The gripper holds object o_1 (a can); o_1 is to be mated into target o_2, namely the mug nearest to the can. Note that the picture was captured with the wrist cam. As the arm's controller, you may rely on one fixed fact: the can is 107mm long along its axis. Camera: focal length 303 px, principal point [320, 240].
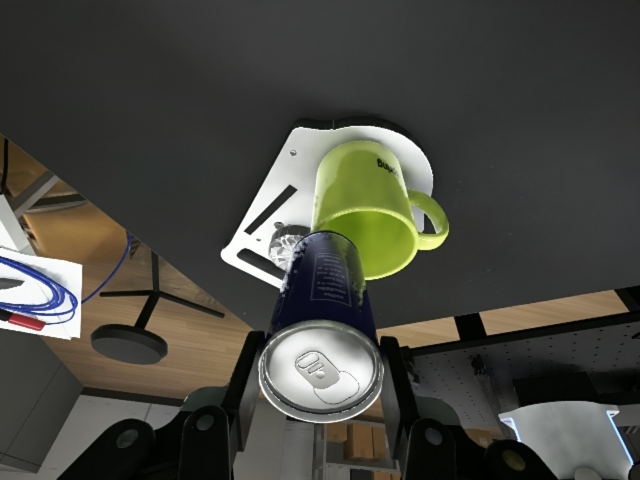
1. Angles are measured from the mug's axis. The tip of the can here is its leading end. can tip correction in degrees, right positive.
2.2
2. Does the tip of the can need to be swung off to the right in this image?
Yes.
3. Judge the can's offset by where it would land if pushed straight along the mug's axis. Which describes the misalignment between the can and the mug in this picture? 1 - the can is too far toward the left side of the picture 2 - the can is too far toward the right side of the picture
1
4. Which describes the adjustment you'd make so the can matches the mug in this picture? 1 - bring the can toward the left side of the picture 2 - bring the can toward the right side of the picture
2
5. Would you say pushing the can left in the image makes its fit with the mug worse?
Yes
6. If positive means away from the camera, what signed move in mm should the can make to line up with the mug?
+9.9 mm
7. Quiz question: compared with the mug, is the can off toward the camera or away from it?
Toward it
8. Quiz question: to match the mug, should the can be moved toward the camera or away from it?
Away from it
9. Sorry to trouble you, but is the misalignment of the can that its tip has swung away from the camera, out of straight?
Yes
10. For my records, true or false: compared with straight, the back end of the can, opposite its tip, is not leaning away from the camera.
True
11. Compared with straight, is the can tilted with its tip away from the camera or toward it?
It's tilted with its tip away from the camera.
